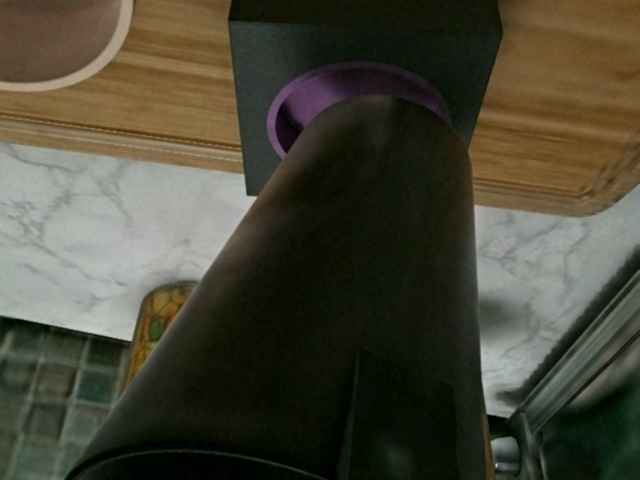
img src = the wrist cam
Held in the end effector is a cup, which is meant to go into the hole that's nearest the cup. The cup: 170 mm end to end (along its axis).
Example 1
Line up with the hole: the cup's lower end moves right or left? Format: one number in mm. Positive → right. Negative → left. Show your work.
Leading end at (381,172), hole at (358,130)
Gap along the axis ≈ 35.1 mm
Pushed straight in, it lands at (380,111)
Its miss has a component of 21.9 px right
Scale that way ≈ 2.25 px/mm
Offset = 21.9 / 2.25 = 9.7 mm
Answer: -9.7
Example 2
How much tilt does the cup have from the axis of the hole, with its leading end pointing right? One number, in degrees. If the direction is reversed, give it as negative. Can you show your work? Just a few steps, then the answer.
Leading end at (381,172)
50 mm back along its center line: (360,243)
If it were straight, that would be at (383,276)
The difference has a component of 23.0 px left
At about 2.82 px/mm, that's 23.0 / 2.82 = 8.2 mm
Its back end leans asin(8.2 / 50) = 9° that way, so its leading end points right
Answer: 9
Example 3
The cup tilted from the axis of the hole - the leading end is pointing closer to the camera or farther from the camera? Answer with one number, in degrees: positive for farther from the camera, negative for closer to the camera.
19
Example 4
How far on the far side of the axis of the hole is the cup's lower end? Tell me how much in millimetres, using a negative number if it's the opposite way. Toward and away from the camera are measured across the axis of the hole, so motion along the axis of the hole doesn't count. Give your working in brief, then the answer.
Leading end at (381,172), hole at (358,130)
Gap along the axis ≈ 35.1 mm
Pushed straight in, it lands at (380,111)
Its miss has a component of 18.8 px closer to the camera
Scale that way ≈ 1.62 px/mm
Offset = 18.8 / 1.62 = 11.6 mm
Answer: -11.6
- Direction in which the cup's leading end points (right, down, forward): [0.22, -0.58, 0.79]
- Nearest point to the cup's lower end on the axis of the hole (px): (358,190)
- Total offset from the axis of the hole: 15.1 mm
